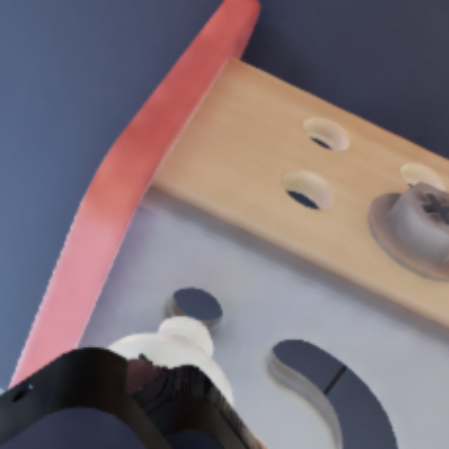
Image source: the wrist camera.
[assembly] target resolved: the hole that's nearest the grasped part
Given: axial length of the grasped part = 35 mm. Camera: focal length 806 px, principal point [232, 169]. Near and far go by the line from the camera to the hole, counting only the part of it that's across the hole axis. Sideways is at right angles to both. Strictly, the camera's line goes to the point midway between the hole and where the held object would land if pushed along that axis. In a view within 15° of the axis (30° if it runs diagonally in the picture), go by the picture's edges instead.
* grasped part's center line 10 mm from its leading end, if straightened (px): [176, 358]

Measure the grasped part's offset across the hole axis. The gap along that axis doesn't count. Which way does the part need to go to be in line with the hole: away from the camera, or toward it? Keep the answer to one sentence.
It needs to go toward the camera.

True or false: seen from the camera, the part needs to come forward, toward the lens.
True
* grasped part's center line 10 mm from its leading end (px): [175, 358]

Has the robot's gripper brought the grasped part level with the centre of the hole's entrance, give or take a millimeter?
no
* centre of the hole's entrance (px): [193, 314]
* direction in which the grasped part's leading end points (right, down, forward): [0.20, -0.39, 0.90]
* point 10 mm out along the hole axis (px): [184, 336]
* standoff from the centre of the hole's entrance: 3.6 mm
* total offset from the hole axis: 4.6 mm
